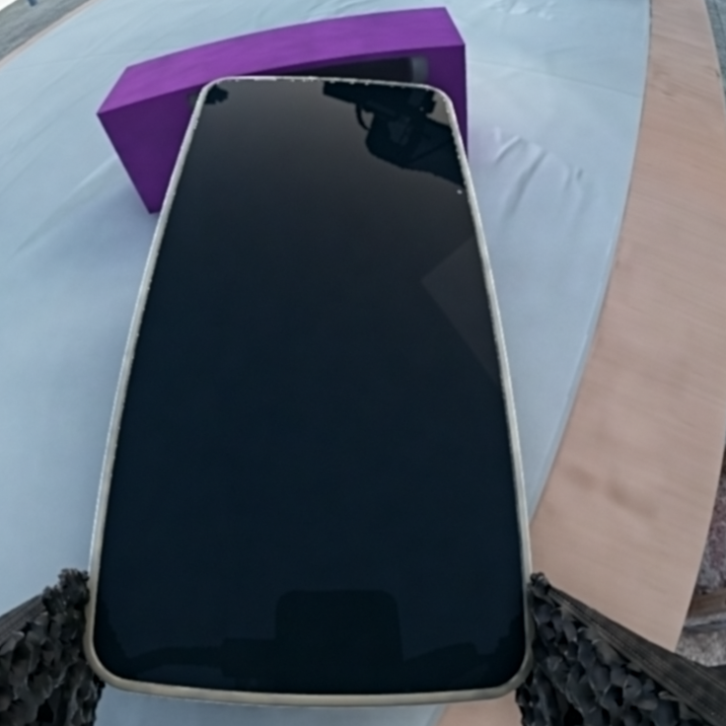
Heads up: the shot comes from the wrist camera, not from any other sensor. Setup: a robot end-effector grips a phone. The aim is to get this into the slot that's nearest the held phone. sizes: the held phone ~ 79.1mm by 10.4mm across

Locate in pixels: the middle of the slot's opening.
(305, 84)
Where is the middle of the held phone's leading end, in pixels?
(326, 88)
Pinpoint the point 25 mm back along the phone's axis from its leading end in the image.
(324, 131)
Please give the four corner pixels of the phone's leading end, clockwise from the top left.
(217, 76), (436, 85), (431, 108), (220, 100)
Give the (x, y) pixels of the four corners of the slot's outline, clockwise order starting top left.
(198, 93), (412, 57), (414, 83), (207, 116)
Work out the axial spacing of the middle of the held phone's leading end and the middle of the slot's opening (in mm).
22
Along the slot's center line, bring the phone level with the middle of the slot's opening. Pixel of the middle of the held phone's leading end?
(327, 62)
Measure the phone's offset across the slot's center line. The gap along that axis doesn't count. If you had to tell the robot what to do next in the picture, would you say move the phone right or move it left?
I'd say move it left.
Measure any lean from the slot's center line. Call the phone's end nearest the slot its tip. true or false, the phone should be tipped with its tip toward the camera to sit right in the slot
false
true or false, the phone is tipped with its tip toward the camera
true
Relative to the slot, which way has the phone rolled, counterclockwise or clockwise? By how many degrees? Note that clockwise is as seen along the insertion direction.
13° clockwise
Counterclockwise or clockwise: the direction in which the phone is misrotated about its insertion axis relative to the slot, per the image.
clockwise
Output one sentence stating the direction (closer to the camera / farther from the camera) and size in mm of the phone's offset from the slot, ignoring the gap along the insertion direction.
The phone is 10 mm closer to the camera.
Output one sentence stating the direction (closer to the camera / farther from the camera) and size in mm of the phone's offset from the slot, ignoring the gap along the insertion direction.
The phone is 10 mm closer to the camera.
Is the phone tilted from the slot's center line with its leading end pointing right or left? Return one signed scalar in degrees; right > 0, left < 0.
0
